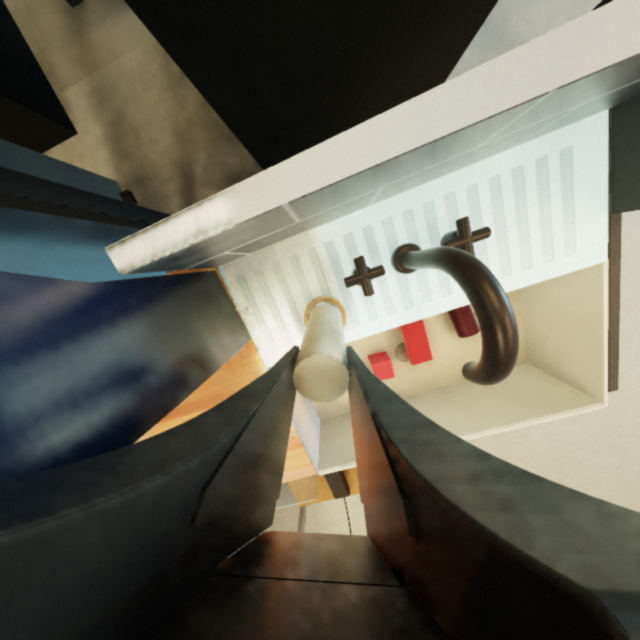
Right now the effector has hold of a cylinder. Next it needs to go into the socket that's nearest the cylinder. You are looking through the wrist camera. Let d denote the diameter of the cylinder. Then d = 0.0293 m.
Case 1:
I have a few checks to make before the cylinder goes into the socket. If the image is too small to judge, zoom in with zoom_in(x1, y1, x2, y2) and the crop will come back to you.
zoom_in(260, 270, 370, 380)
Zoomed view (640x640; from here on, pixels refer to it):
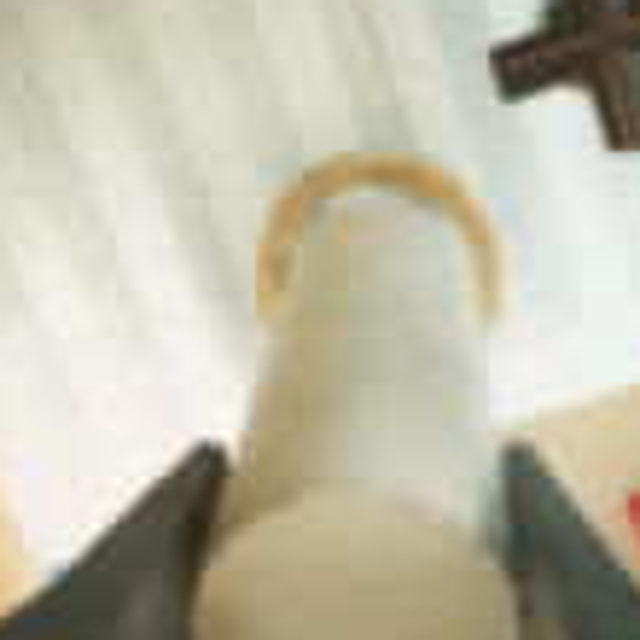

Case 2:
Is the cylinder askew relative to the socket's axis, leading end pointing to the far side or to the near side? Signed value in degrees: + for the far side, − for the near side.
-4

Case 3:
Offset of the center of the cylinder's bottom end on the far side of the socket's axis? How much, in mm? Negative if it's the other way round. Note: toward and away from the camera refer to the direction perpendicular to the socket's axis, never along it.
-1.8
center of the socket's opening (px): (378, 285)
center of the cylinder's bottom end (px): (380, 288)
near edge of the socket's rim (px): (383, 186)
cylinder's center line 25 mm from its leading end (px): (376, 351)
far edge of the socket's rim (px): (374, 380)
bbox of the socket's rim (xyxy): [280, 187, 479, 379]
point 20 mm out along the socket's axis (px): (377, 323)

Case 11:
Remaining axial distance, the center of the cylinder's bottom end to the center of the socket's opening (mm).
Unclear at this size: roughly 0 to 16 mm. A closer look would help.
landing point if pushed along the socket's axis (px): (381, 275)
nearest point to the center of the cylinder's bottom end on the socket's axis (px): (378, 298)
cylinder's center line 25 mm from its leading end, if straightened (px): (378, 339)
